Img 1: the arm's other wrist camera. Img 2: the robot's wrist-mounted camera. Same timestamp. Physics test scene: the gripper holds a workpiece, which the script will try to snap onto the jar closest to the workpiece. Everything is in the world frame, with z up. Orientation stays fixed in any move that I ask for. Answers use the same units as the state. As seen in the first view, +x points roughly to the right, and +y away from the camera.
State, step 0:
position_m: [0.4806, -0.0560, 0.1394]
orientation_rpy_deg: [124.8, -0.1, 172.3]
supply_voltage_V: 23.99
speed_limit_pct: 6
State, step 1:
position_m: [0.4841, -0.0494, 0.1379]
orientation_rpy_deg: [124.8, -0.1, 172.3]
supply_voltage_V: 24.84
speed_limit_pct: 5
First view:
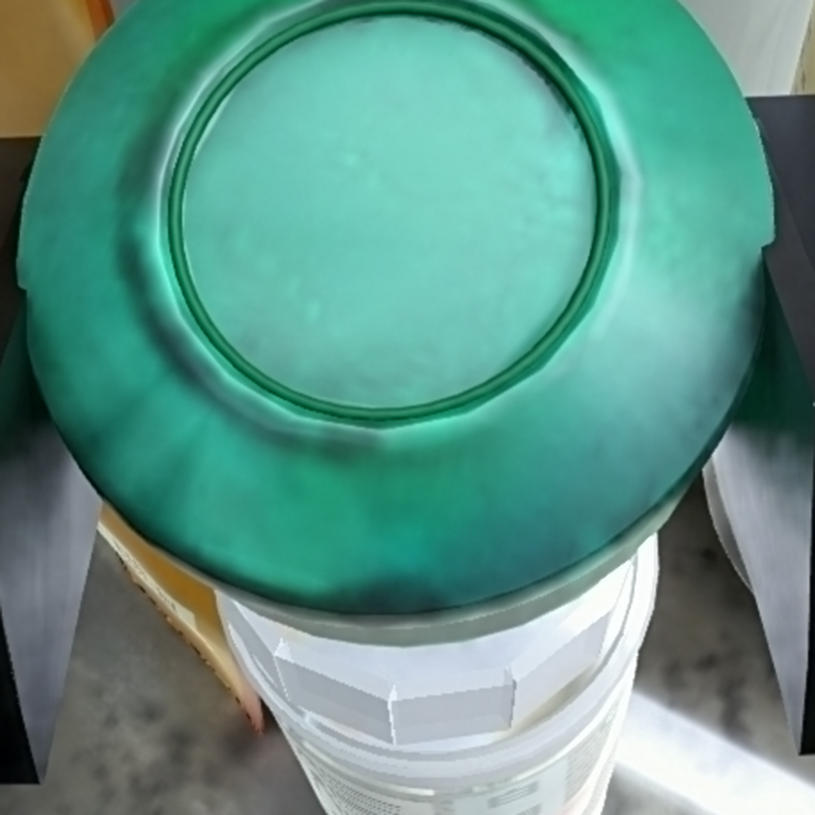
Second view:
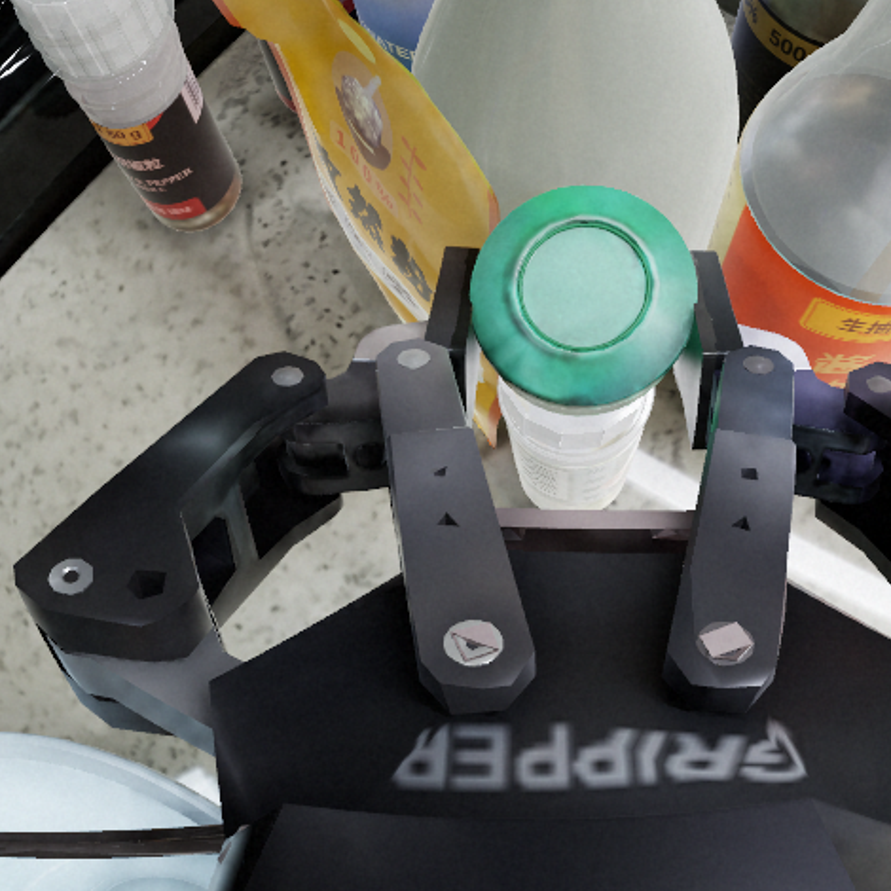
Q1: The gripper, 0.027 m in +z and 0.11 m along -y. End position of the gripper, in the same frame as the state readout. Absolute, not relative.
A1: [0.4841, -0.1594, 0.1649]
